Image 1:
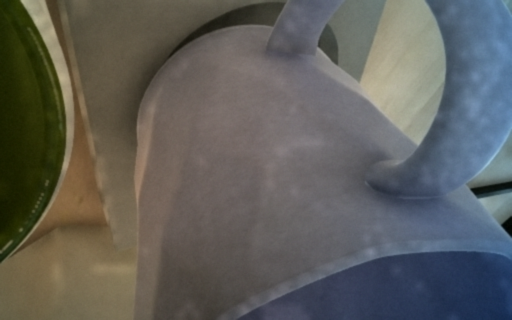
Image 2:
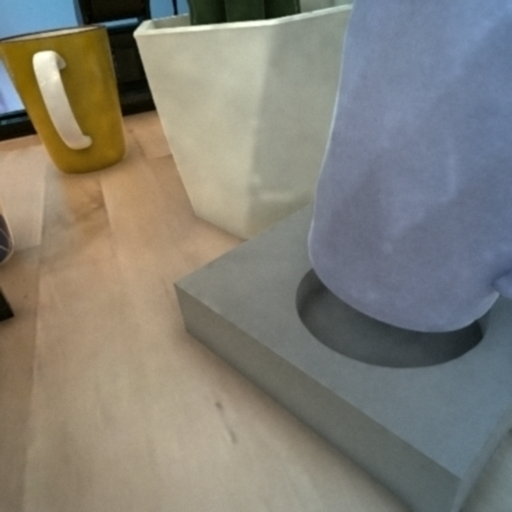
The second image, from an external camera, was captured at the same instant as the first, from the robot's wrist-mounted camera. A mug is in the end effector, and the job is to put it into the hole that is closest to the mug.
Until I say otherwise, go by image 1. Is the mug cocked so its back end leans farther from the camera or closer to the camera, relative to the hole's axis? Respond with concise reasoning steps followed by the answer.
If it were straight, the mug would be seen about 51° from end-on
It's seen about 36° from end-on
Its back end leans 51 - 36 = 15° closer to the camera, so its leading end points farther from the camera
So: Closer

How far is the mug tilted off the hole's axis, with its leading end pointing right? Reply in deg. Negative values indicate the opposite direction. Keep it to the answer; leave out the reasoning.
4

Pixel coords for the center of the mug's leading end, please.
[241, 119]

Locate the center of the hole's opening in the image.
[247, 93]

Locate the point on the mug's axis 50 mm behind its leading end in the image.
[283, 219]

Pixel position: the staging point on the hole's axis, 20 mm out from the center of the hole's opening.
[270, 132]

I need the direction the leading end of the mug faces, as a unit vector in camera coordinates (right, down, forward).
[-0.25, -0.60, 0.76]

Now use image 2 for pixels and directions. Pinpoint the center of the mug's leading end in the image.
[393, 268]

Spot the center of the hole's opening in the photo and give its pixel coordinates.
[387, 297]

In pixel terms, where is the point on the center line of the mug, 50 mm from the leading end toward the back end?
[447, 147]

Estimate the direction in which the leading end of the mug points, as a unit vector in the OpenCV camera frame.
[-0.17, 0.80, 0.57]

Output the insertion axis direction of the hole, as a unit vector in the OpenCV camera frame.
[0.11, 0.83, 0.55]

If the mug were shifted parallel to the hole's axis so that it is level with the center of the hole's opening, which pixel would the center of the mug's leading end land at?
[391, 287]

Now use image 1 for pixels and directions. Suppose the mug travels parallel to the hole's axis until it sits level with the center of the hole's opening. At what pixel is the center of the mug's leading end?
[231, 100]

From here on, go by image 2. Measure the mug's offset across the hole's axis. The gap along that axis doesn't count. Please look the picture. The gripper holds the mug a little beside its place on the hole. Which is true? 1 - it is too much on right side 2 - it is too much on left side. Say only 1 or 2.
1

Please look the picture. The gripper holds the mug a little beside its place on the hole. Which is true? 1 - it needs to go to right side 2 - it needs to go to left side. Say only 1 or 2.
2

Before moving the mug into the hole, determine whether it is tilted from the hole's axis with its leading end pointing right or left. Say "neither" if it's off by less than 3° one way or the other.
Left
